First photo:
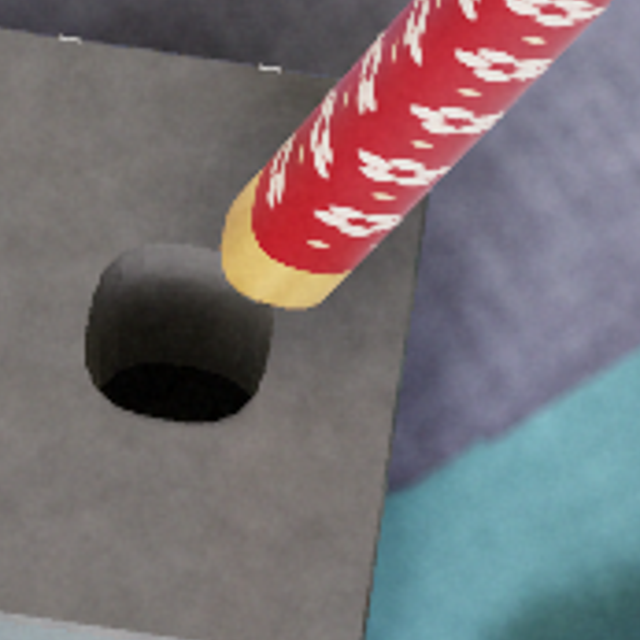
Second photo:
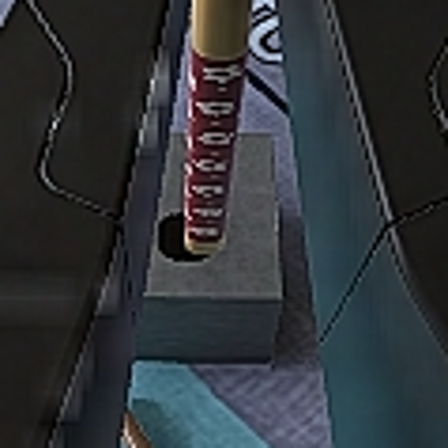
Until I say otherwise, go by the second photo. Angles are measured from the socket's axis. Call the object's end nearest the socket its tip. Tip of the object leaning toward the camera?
No
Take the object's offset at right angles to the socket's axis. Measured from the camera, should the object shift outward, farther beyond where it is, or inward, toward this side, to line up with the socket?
Outward
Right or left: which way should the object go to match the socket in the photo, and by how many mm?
Left, 3.7 mm
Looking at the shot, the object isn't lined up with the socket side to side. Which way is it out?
Right
